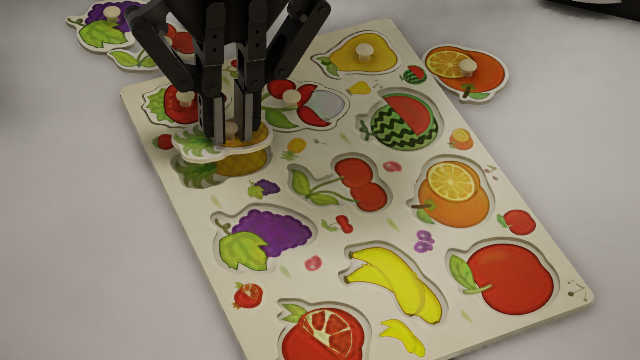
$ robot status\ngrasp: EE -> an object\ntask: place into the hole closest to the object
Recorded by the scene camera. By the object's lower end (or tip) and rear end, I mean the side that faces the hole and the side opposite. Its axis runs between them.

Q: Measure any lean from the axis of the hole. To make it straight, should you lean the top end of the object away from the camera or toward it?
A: toward

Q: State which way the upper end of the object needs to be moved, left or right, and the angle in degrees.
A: Left, 3.0 degrees

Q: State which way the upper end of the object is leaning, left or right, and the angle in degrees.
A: Right, 3.0 degrees
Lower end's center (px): (223, 139)
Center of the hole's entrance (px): (223, 161)
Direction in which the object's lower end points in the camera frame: [-0.07, 0.77, 0.63]
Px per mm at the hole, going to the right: 1.5
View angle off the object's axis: 52.8°
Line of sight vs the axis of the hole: 43.5°
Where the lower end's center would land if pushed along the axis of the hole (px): (224, 160)
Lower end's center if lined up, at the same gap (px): (222, 140)
